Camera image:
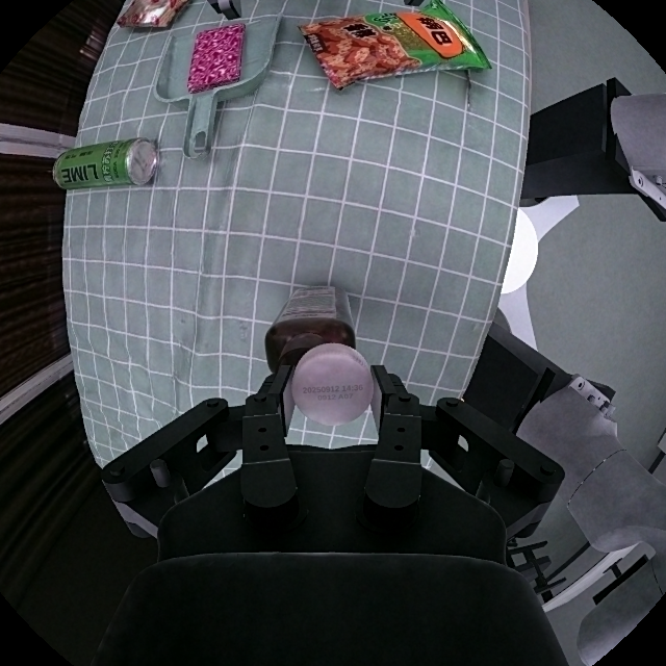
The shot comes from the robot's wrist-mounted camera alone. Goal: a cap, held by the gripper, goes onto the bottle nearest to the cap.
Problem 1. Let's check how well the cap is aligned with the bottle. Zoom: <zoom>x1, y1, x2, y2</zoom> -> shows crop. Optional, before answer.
<zoom>250, 280, 460, 490</zoom>
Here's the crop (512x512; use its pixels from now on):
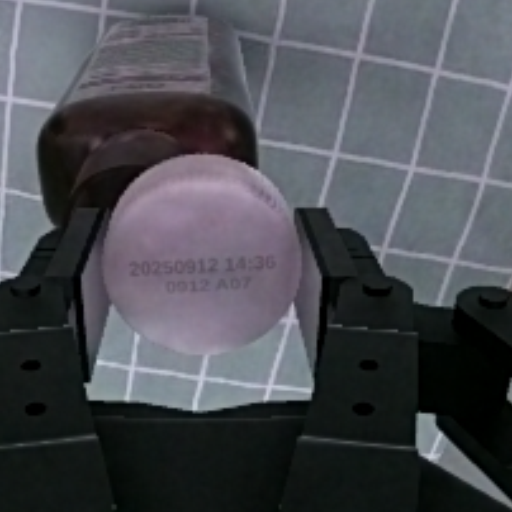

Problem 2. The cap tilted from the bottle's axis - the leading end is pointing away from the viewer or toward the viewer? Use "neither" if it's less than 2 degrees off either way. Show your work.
If it were straight, the cap would be seen about 29° from end-on
It's seen about 23° from end-on
Its tail end leans 29 - 23 = 6° toward the viewer, so its leading end points away from the viewer
Answer: away

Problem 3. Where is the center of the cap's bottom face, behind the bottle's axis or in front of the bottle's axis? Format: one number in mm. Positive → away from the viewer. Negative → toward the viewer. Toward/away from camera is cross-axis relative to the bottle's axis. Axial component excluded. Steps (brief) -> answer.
Leading end at (202, 243), bottle at (134, 232)
Gap along the axis ≈ 7.4 mm
Pushed straight on, it lands at (202, 227)
Its miss has a component of 12.3 px toward the viewer
Scale that way ≈ 3.8 px/mm
Offset = 12.3 / 3.8 = 3.2 mm
Answer: -3.2

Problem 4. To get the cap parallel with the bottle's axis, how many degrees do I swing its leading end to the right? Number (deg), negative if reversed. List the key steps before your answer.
Leading end at (202, 243)
10 mm back along its center line: (201, 262)
If it were straight, that would be at (201, 266)
The difference has a component of 0.4 px to the left
At about 4.79 px/mm, that's 0.4 / 4.79 = 0.1 mm
Its tail end leans asin(0.1 / 10) = 1° that way, so its leading end points to the right
Answer: -1

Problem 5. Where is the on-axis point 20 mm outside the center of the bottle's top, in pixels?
(125, 278)

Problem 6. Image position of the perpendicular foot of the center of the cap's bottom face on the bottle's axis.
(131, 248)
